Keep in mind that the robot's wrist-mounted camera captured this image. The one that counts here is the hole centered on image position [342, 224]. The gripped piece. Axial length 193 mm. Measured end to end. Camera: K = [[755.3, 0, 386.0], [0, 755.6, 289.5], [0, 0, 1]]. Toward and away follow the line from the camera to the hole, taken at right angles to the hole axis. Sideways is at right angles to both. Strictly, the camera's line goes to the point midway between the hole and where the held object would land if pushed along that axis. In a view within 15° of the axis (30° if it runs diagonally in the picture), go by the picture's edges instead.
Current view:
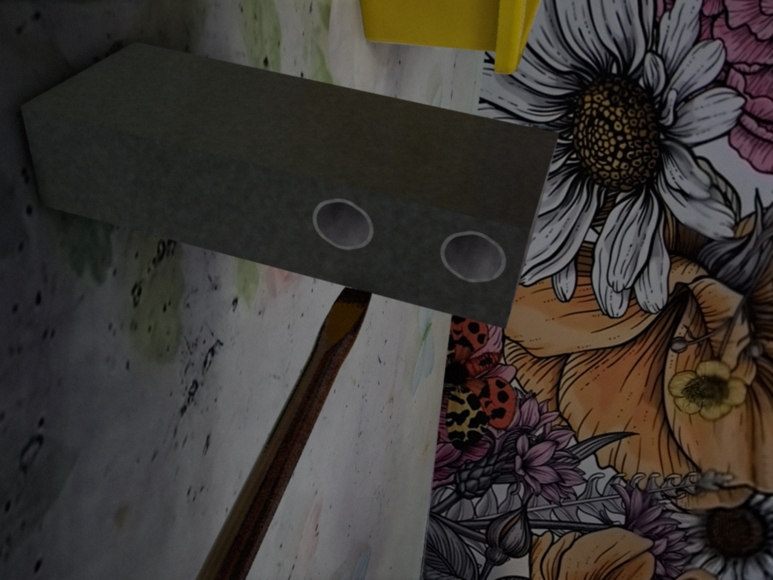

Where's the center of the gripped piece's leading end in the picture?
[358, 291]

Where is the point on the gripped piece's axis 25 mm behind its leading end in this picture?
[315, 381]

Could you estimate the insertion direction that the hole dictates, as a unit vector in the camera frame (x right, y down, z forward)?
[0.30, -0.56, 0.77]

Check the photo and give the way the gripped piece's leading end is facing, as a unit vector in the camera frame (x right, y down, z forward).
[0.23, -0.54, 0.81]

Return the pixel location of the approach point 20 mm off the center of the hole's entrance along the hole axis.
[303, 281]

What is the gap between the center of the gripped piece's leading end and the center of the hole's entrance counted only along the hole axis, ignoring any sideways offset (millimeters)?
16.4

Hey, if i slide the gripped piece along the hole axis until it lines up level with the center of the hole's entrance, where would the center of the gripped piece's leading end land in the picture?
[385, 243]

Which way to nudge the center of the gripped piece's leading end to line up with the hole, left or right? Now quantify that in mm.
9.0 mm left

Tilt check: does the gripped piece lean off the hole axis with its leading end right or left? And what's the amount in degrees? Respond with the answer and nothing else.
2° left

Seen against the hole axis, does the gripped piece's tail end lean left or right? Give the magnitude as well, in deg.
2° right

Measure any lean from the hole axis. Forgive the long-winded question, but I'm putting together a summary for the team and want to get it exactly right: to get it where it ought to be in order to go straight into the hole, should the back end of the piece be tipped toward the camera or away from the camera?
Away

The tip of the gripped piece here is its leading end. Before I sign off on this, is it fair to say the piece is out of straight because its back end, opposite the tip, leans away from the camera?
No

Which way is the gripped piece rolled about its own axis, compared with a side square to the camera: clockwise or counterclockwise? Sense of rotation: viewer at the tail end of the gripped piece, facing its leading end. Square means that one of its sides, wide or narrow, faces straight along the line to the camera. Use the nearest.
counterclockwise

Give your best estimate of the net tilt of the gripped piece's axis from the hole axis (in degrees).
4
